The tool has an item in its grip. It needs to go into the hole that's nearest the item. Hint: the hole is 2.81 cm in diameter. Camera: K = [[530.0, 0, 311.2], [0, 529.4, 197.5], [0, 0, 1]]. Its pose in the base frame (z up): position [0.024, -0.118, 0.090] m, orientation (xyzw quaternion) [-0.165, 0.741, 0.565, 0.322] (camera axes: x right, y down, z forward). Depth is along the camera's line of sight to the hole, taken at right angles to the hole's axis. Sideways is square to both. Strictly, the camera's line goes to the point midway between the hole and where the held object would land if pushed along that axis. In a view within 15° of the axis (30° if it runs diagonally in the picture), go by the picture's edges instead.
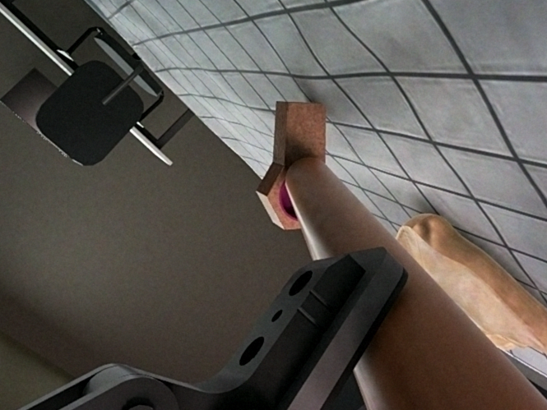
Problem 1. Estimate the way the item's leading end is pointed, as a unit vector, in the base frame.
[0.50, 0.84, -0.23]

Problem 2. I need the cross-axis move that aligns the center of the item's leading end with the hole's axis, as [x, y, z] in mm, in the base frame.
[-5.4, 5.0, 6.2]

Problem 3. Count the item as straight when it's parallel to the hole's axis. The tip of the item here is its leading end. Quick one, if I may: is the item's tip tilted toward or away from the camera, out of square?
Away

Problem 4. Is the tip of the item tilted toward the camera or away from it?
away

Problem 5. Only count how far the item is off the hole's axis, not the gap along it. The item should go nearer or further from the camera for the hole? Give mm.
Further, 5 mm.

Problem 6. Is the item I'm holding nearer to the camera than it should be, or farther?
It's nearer than it should be.

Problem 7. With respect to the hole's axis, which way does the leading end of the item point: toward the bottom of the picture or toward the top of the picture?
Up

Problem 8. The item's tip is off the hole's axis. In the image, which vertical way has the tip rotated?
Up

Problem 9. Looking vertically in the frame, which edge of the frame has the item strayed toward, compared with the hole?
The top edge

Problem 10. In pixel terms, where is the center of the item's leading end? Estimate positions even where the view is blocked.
(308, 180)

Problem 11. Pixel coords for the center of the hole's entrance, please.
(304, 195)

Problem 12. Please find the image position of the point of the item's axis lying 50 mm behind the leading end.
(321, 200)

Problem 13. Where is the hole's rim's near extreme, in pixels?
(283, 186)

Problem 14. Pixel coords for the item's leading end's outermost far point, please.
(329, 190)

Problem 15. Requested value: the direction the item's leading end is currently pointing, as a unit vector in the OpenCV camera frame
[-0.12, -0.21, 0.97]

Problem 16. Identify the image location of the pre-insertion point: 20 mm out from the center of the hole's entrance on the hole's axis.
(319, 201)

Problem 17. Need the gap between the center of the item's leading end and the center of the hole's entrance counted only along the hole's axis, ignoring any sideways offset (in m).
0.007 m

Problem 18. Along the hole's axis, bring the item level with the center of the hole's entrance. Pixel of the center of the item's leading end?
(303, 178)

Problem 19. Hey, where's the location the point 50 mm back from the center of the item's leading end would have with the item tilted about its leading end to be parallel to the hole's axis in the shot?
(352, 197)
